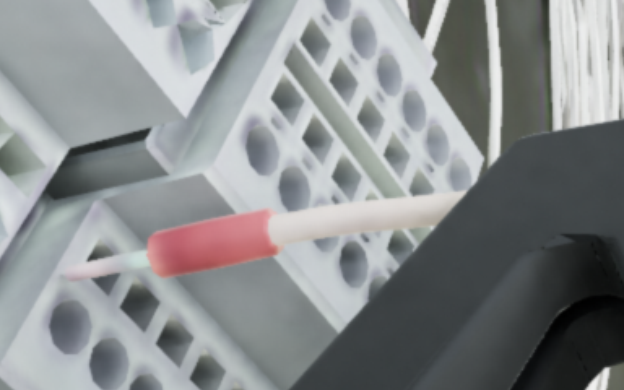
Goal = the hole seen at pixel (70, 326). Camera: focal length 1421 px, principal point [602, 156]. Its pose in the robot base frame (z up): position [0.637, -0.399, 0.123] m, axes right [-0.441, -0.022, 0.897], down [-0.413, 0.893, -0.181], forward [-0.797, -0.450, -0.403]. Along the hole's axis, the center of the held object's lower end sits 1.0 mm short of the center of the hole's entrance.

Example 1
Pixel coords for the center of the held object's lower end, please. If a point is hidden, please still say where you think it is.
[68, 274]
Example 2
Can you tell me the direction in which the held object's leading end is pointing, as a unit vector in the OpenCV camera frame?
[-0.96, 0.19, 0.21]
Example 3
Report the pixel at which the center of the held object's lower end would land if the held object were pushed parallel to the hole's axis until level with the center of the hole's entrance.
[59, 275]
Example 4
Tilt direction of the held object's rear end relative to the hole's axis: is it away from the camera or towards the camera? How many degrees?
Away, 11°
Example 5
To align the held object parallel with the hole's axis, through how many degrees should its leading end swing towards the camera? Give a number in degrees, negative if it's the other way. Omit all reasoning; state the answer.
-11
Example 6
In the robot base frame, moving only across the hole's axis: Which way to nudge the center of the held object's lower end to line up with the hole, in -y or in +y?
+y
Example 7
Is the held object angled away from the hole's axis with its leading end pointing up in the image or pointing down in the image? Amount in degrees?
0°
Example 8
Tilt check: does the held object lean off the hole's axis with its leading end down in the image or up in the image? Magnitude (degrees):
0°
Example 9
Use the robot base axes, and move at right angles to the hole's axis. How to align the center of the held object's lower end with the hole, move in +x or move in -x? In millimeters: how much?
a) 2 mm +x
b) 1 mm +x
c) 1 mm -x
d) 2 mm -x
d
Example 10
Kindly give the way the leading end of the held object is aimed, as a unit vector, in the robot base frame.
[0.17, 0.10, -0.98]
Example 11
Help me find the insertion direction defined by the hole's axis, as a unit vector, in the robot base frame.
[0.00, 0.00, -1.00]
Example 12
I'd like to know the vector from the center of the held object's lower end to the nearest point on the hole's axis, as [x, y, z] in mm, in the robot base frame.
[-2.1, 3.6, 0.0]
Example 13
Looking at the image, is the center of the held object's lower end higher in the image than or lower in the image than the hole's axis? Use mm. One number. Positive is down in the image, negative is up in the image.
-4
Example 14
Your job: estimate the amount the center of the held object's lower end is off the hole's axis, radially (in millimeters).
4 mm
